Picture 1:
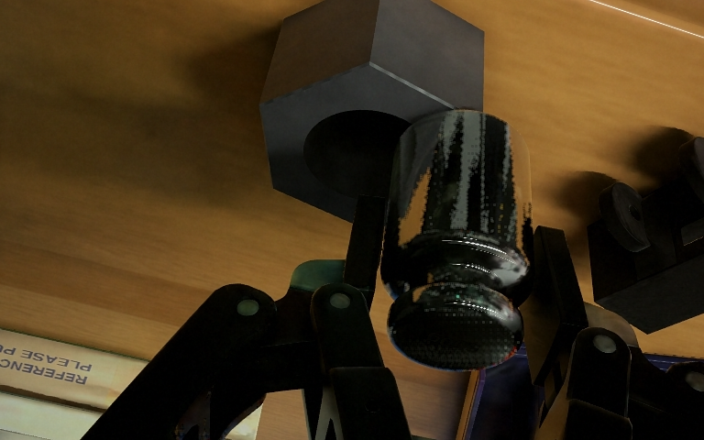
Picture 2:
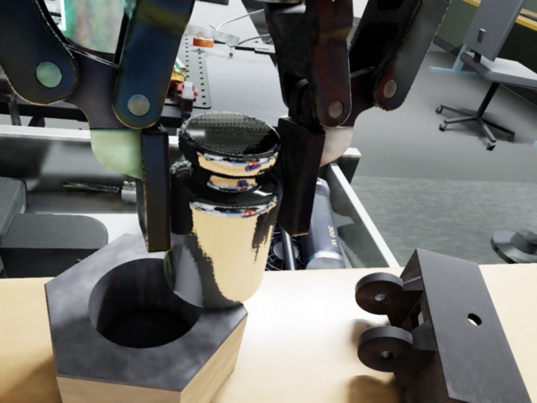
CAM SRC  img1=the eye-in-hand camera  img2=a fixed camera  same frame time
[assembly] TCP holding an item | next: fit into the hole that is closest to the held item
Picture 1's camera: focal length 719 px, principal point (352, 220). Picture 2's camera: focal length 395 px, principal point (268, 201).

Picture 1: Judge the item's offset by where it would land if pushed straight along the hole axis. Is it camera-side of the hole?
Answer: Yes.
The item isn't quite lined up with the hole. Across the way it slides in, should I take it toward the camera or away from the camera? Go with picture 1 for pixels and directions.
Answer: away
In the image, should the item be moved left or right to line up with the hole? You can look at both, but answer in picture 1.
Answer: Left
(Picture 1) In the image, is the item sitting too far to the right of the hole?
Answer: Yes
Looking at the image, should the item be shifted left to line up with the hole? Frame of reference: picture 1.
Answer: Yes
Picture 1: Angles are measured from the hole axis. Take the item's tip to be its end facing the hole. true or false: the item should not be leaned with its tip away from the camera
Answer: true
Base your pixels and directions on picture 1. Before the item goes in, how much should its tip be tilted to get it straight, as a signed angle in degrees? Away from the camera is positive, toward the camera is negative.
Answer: -1.6°
